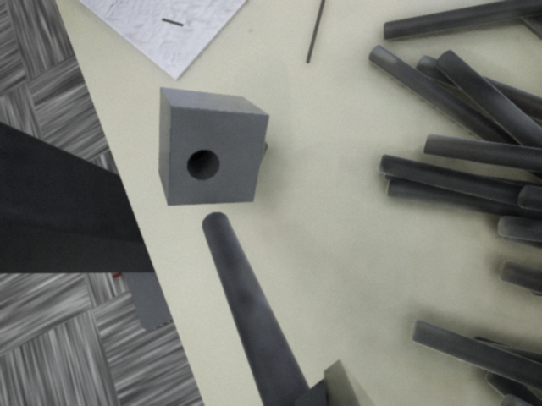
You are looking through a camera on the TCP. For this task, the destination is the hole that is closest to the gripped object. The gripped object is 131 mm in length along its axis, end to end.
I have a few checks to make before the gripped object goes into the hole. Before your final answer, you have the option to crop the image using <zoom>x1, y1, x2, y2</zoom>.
<zoom>120, 120, 280, 280</zoom>
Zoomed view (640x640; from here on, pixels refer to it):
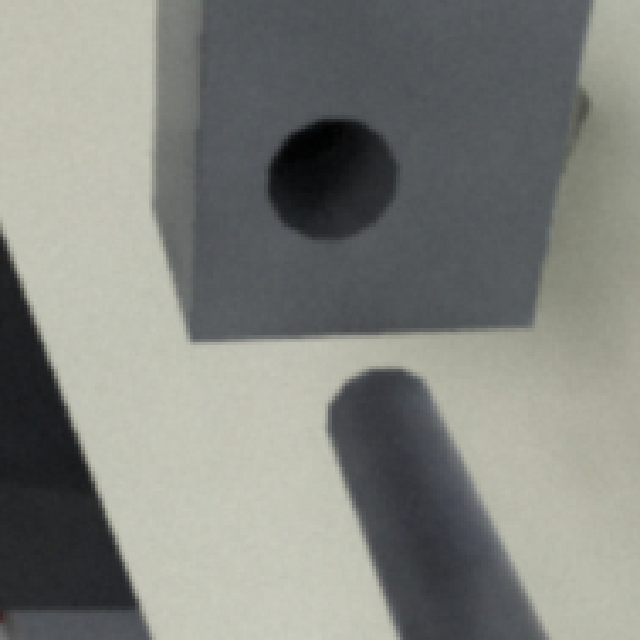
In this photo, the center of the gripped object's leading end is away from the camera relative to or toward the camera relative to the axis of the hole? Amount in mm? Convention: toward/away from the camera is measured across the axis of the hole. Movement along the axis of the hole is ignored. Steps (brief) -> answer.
Leading end at (377, 405), hole at (333, 180)
Gap along the axis ≈ 12.0 mm
Pushed straight in, it lands at (349, 346)
Its miss has a component of 155.3 px away from the camera
Scale that way ≈ 8.23 px/mm
Offset = 155.3 / 8.23 = 18.9 mm
Final answer: 18.9 mm away
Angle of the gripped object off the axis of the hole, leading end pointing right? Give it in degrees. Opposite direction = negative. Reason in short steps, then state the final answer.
Leading end at (377, 405)
30 mm back along its center line: (458, 602)
If it were straight, that would be at (470, 600)
The difference has a component of 11.5 px left
At about 12.22 px/mm, that's 11.5 / 12.22 = 0.9 mm
Its rear end leans asin(0.9 / 30) = 2° that way, so its leading end points right
Final answer: 2
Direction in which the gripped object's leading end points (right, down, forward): [-0.37, -0.50, 0.78]
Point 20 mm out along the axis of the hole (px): (386, 271)
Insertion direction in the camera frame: [-0.40, -0.50, 0.77]
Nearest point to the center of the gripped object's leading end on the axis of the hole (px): (363, 232)
